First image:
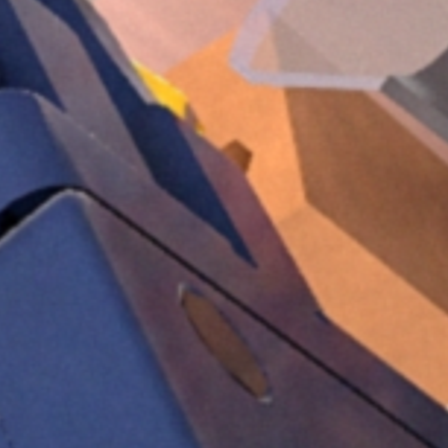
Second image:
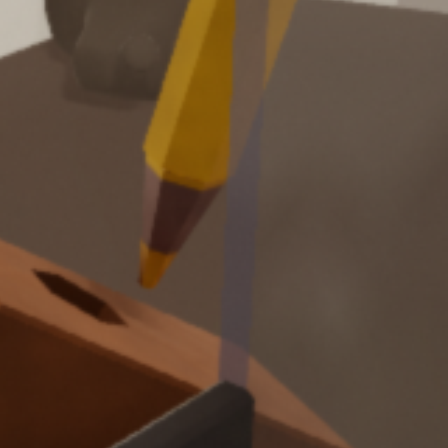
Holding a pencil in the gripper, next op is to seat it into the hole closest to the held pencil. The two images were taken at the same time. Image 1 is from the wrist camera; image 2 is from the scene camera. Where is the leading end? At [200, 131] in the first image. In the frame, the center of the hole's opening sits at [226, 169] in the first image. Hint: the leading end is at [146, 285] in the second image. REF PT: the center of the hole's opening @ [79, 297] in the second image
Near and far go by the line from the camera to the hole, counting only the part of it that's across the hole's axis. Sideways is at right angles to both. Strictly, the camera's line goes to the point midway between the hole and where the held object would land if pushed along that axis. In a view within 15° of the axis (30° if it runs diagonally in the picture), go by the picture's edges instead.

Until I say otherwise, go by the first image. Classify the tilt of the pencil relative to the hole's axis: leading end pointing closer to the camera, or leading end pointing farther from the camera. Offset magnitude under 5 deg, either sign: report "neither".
Farther
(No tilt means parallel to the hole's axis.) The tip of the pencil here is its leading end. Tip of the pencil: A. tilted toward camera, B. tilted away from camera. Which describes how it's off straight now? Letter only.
B
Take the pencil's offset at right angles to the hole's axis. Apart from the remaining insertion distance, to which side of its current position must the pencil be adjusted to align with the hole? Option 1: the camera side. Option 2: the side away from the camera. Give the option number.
1
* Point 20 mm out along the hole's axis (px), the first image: [137, 98]
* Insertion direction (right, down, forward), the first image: [0.64, 0.49, 0.60]
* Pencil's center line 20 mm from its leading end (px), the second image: [218, 72]
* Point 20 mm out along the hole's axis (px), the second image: [206, 92]
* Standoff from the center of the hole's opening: 3.1 mm
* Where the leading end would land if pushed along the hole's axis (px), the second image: [127, 315]
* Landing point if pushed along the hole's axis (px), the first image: [213, 141]
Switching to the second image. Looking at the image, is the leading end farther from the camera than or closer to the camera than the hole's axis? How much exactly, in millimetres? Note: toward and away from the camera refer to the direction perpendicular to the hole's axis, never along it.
Farther, 4.4 mm
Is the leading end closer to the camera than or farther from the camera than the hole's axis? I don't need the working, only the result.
Farther
